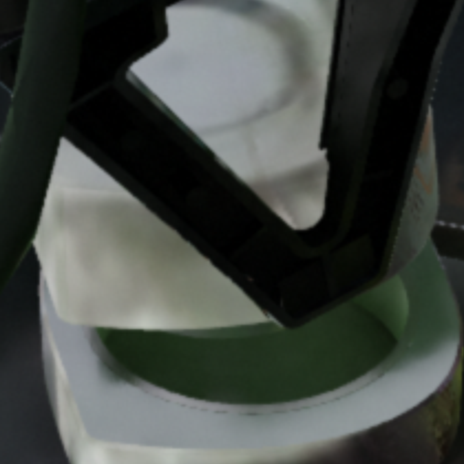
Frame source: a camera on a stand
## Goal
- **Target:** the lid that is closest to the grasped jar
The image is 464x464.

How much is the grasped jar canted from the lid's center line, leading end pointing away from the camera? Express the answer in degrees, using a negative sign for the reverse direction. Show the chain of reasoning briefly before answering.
If it were straight, the grasped jar would be seen about 53° from end-on
It's seen about 52° from end-on
Its rear end leans 53 - 52 = 1° nearer to the camera, so its leading end points further from the camera
Answer: +1
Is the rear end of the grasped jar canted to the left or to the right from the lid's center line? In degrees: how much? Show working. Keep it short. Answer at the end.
Leading end at [230, 245]
20 mm back along its center line: [221, 112]
If it were straight, that would be at [229, 110]
The difference has a component of 8.5 px to the left
At about 8.47 px/mm, that's 8.5 / 8.47 = 1.0 mm
Its rear end leans asin(1.0 / 20) = 3° that way, so its leading end points to the right
Answer: left, 3°
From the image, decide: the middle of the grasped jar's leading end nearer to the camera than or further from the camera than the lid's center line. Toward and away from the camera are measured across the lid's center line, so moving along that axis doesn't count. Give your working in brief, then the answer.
Leading end at [230, 245], lid at [250, 304]
Gap along the axis ≈ 6.1 mm
Pushed straight in, it lands at [230, 285]
Its miss has a component of 19.4 px further from the camera
Scale that way ≈ 5.07 px/mm
Offset = 19.4 / 5.07 = 3.8 mm
Answer: further
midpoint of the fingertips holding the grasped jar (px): [211, 166]
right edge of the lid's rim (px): [408, 303]
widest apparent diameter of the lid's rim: 312 px
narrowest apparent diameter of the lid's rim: 189 px
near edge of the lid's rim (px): [251, 403]
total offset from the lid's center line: 4.5 mm
